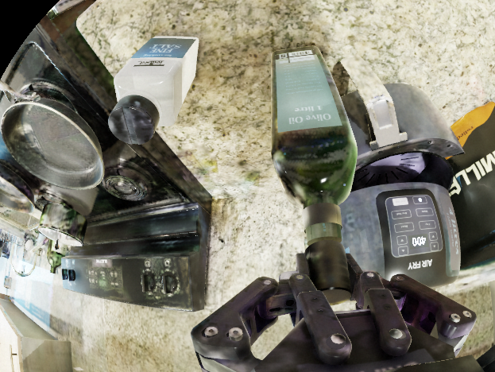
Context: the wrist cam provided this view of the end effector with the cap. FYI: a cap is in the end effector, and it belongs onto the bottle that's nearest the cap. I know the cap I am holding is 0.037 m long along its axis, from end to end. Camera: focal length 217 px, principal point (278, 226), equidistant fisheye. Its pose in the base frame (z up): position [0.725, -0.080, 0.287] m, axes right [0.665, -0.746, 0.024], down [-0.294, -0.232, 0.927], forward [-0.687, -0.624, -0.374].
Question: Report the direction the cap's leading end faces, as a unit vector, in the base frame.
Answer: [-0.22, -0.26, -0.94]

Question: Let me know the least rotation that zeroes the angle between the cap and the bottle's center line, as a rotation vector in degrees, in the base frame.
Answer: [15, -13, 0]

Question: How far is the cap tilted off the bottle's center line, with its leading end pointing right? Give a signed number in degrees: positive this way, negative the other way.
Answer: -2

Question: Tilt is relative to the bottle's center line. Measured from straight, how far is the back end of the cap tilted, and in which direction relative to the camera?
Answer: 20°, toward the camera

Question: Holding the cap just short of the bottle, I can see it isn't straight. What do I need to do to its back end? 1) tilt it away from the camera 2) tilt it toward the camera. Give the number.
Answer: 1

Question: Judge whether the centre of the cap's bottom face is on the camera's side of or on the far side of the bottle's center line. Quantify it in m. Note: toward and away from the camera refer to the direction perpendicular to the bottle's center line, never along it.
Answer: Unclear from this view: somewhere between 0.006 m to the camera's side and 0.006 m to the far side. A closer look or another angle would help.

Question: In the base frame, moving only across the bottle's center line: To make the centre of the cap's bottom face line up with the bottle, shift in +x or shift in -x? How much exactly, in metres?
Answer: -x, 0.001 m

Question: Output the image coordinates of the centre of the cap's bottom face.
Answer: (324, 252)

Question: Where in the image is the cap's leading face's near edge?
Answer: (323, 240)

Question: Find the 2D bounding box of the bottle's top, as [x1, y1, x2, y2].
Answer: [306, 236, 342, 247]

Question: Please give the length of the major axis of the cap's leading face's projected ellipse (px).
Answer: 41 px

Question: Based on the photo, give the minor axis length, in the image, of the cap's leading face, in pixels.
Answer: 23 px

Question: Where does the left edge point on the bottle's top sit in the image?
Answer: (306, 244)

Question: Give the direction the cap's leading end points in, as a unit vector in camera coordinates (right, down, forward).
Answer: [0.03, -0.75, 0.67]

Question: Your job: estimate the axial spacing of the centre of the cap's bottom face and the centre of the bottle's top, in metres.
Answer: 0.009 m

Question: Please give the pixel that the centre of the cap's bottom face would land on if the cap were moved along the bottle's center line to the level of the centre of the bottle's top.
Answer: (323, 241)

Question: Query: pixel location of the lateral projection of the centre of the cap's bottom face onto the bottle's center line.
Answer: (325, 253)

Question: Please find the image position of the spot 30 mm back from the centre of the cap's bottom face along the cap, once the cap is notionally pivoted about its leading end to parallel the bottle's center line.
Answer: (327, 292)
